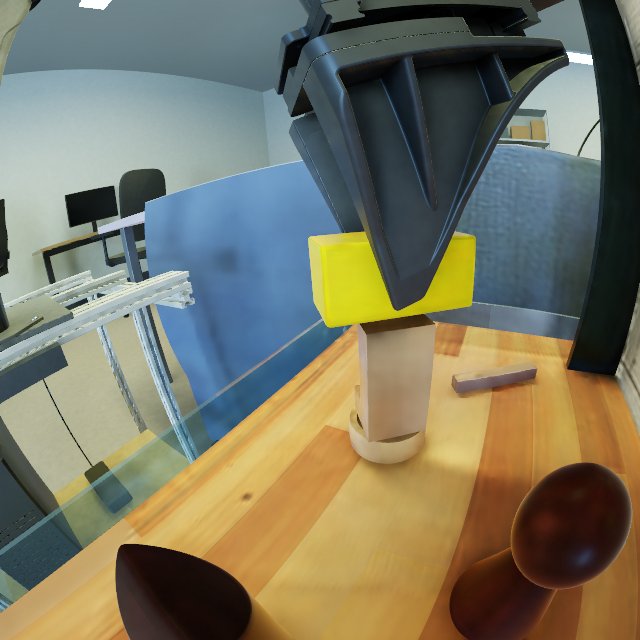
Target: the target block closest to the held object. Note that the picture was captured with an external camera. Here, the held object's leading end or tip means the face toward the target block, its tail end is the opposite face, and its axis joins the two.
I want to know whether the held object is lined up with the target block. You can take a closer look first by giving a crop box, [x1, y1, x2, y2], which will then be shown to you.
[260, 170, 520, 430]
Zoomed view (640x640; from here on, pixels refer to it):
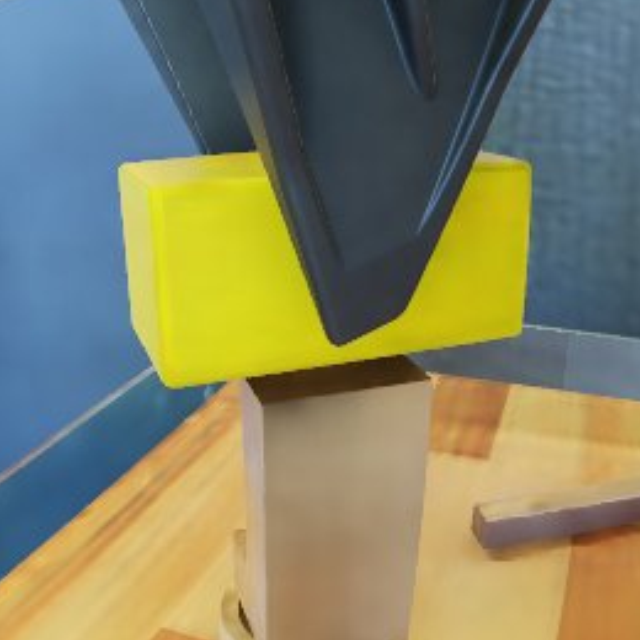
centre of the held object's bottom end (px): (325, 331)
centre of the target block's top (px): (335, 372)
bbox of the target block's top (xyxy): [237, 345, 435, 404]
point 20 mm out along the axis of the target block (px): (333, 255)
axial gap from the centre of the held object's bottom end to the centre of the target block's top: 7.3 mm
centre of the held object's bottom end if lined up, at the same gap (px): (335, 331)
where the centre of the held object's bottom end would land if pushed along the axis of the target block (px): (326, 372)

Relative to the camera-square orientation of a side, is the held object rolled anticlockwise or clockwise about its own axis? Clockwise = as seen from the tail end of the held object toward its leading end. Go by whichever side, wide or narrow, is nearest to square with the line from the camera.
anticlockwise

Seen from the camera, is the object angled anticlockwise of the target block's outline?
Yes
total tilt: 1°
